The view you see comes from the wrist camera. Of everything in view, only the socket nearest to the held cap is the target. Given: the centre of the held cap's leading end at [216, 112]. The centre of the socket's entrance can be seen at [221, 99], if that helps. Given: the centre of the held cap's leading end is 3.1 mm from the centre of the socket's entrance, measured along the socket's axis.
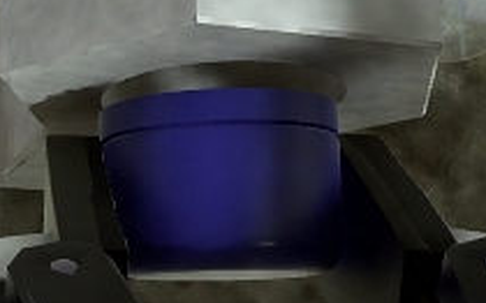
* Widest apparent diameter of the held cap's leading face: 238 px
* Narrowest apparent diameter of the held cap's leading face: 43 px
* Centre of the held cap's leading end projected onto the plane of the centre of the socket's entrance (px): [215, 90]
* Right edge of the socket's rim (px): [346, 93]
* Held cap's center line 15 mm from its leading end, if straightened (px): [220, 221]

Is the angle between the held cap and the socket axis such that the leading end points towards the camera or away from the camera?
Towards

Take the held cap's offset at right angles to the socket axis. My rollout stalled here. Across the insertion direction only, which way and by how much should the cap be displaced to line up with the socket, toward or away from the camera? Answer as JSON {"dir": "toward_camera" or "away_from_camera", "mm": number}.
{"dir": "away_from_camera", "mm": 4.3}

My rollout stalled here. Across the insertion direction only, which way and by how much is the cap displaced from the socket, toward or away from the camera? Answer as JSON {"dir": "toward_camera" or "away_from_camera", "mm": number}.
{"dir": "toward_camera", "mm": 4.3}
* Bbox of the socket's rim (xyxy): [101, 61, 346, 130]
